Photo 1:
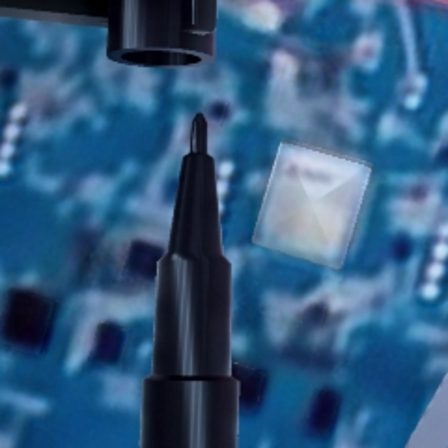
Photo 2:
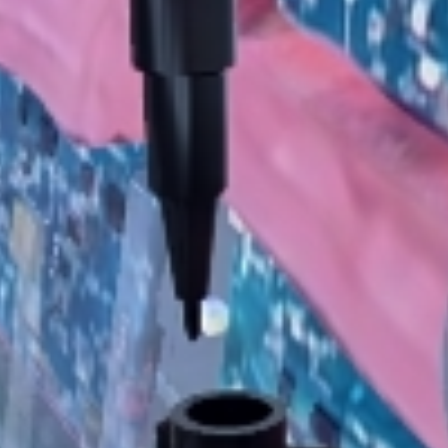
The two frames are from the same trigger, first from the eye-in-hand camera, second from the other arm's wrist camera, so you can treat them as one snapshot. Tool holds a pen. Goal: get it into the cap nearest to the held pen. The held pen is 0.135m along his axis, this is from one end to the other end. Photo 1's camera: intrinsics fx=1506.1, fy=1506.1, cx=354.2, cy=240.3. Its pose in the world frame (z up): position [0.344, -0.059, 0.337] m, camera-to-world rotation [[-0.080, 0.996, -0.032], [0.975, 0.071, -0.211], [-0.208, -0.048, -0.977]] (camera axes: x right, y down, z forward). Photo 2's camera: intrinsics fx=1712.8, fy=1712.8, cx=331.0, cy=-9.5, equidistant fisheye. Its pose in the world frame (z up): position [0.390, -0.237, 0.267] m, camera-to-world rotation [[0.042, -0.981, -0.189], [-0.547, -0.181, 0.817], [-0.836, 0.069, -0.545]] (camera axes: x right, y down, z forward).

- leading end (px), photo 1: (199, 113)
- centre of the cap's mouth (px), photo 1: (160, 57)
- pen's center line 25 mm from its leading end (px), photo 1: (191, 364)
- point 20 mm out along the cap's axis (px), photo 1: (152, 254)
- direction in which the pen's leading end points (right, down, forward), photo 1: [0.03, -1.00, 0.07]
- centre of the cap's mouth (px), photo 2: (228, 412)
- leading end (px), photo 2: (193, 340)
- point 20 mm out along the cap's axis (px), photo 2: (221, 206)
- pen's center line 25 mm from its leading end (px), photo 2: (185, 80)
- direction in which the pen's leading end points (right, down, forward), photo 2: [0.01, 0.99, 0.15]
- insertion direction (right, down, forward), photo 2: [0.02, 0.99, 0.16]
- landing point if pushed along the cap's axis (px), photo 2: (196, 398)
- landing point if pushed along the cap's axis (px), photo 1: (202, 55)
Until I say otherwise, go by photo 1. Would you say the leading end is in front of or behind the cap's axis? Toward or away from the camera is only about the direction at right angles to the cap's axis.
in front
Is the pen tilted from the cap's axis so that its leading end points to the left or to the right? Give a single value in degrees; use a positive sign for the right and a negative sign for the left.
0
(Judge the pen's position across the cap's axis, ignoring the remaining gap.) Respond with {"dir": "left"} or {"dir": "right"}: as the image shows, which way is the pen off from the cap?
{"dir": "right"}
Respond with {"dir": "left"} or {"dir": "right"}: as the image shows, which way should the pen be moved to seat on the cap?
{"dir": "left"}
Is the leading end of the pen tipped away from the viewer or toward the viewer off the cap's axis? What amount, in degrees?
0 deg
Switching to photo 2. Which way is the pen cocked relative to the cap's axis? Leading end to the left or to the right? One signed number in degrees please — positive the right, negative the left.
0
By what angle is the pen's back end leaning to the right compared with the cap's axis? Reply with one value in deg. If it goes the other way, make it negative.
0
